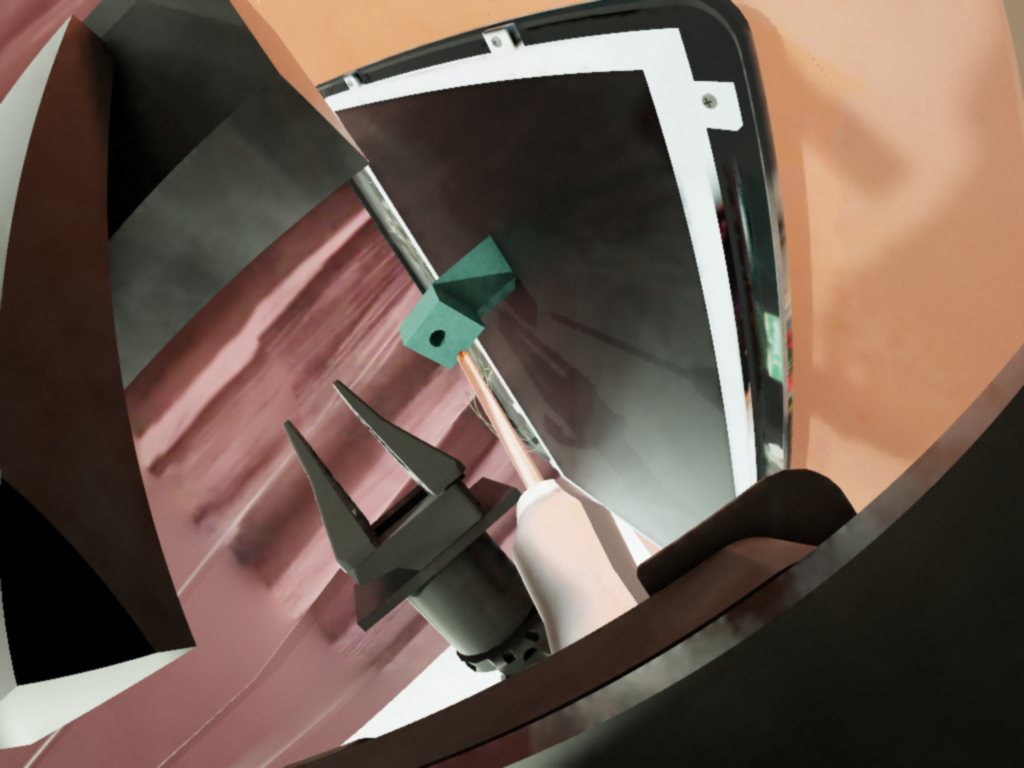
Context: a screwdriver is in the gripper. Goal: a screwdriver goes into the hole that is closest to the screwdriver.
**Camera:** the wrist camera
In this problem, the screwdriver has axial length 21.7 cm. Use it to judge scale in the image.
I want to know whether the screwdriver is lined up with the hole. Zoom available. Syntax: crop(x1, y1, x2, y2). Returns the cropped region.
crop(400, 300, 500, 400)
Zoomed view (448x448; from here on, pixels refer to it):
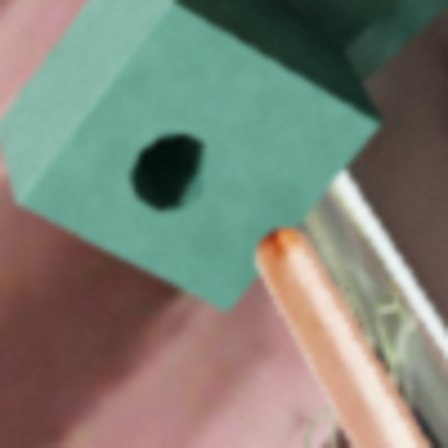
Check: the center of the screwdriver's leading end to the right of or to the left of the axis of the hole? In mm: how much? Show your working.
Leading end at (283, 253), hole at (172, 172)
Gap along the axis ≈ 21.7 mm
Pushed straight in, it lands at (237, 150)
Its miss has a component of 67.7 px right
Scale that way ≈ 9.02 px/mm
Offset = 67.7 / 9.02 = 7.5 mm
Answer: Right, 7.5 mm
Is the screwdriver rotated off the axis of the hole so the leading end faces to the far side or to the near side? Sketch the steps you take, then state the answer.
Leading end at (283, 253)
30 mm back along its center line: (350, 391)
If it were straight, that would be at (359, 423)
The difference has a component of 30.8 px to the near side
At about 8.28 px/mm, that's 30.8 / 8.28 = 3.7 mm
Its rear end leans asin(3.7 / 30) = 7° that way, so its leading end points to the far side
Answer: Far side
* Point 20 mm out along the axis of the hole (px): (211, 268)
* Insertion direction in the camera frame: [-0.31, -0.57, 0.76]
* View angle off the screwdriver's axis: 28 degrees
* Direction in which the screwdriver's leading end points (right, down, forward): [-0.29, -0.47, 0.83]
